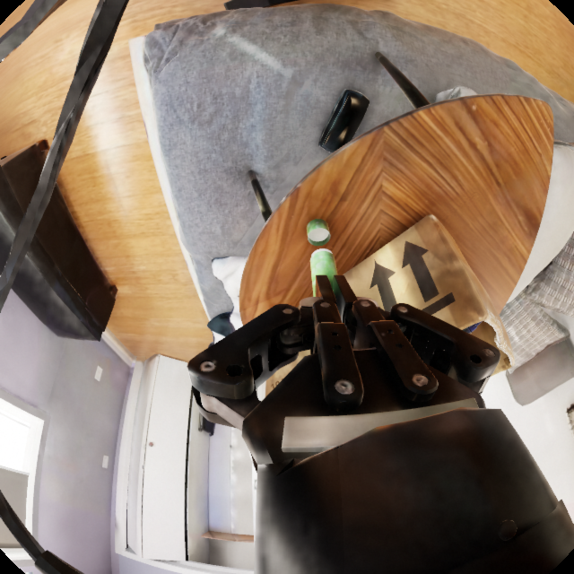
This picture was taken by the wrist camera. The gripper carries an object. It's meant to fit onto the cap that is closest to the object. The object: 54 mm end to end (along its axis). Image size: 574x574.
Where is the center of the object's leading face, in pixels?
(321, 255)
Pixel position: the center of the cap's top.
(318, 233)
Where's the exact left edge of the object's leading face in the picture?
(311, 257)
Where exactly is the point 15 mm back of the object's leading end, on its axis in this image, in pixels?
(324, 270)
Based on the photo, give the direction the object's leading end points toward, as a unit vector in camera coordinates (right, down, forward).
[-0.02, -0.77, 0.64]
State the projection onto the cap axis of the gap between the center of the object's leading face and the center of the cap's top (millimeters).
24.1 mm
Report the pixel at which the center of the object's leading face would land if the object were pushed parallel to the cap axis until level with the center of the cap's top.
(318, 235)
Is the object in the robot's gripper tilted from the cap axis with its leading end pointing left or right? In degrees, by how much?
Right, 0.7 degrees
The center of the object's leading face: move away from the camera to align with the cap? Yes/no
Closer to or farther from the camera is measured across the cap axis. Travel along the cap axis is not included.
No
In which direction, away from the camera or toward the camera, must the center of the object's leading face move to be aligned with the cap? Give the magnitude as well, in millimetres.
Toward, 1.9 mm
